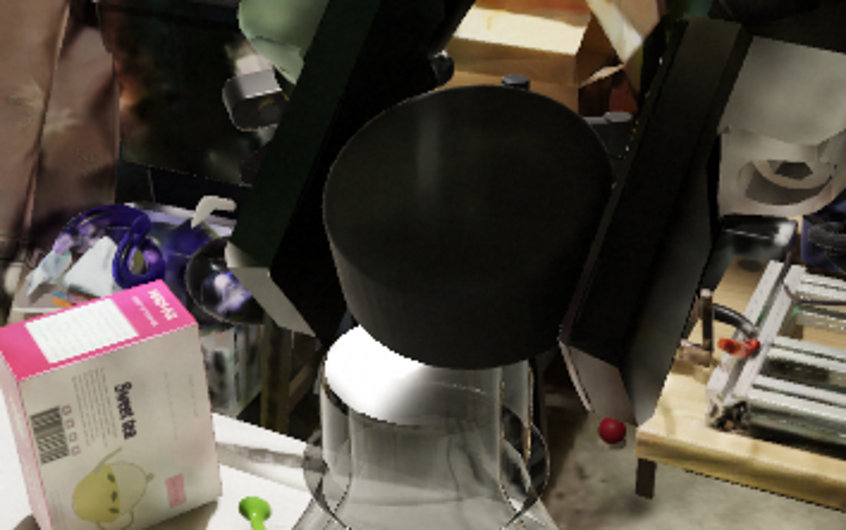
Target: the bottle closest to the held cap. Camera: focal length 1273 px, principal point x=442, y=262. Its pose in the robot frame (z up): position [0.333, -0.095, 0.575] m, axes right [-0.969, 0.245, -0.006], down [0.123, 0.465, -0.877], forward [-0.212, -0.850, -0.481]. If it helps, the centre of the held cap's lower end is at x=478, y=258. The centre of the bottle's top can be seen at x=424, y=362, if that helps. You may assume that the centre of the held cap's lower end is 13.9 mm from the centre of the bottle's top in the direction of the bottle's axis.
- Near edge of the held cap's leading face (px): x=488, y=370
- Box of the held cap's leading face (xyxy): [342, 161, 618, 371]
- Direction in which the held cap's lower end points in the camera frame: [0.13, 0.65, 0.75]
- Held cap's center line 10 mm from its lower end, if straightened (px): x=479, y=174
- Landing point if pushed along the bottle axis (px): x=477, y=366
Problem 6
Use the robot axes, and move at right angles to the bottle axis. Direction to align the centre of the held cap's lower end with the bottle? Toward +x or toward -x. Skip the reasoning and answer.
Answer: +x
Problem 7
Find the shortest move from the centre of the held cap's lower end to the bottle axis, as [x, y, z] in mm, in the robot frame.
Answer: [5.7, -2.2, 0.0]
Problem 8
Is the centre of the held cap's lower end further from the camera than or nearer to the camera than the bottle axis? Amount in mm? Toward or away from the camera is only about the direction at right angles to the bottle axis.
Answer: Nearer, 0.7 mm
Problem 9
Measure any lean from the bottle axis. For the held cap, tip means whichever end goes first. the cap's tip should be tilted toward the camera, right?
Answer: yes
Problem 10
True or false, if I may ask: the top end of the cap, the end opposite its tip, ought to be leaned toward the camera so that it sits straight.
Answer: False
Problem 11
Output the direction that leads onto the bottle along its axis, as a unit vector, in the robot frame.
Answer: [0.00, 0.00, -1.00]
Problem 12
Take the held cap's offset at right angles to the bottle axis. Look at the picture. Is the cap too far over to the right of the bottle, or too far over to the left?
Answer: right
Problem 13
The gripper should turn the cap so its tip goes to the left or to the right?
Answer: So the tip goes to the left.
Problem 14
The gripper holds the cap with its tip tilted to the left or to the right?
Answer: The tip is tilted to the right.
